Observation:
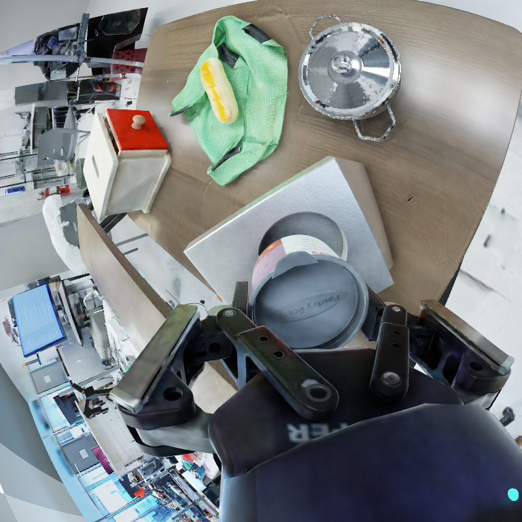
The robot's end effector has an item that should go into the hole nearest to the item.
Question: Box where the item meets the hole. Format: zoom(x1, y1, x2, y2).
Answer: zoom(170, 140, 400, 370)
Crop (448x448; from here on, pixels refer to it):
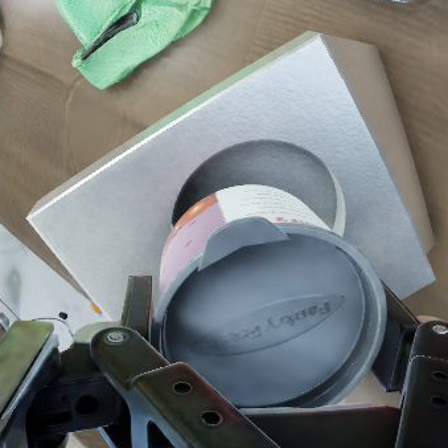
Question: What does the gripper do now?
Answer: Tilt the item's tail end 3.2° left and 4.0° to the far side, pivoting on its leading end. Shift the item 9.2 mm right and 9.9 mm to the near side. Then slide it straight in.
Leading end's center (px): (245,266)
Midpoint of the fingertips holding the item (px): (253,293)
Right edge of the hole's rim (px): (345,201)
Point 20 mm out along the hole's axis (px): (268,251)
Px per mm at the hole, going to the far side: 2.5
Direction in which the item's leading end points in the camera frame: [-0.03, -0.35, 0.94]
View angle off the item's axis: 25.3°
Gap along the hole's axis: 7.7 mm
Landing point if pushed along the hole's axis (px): (243,256)
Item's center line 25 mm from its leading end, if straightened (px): (254,303)
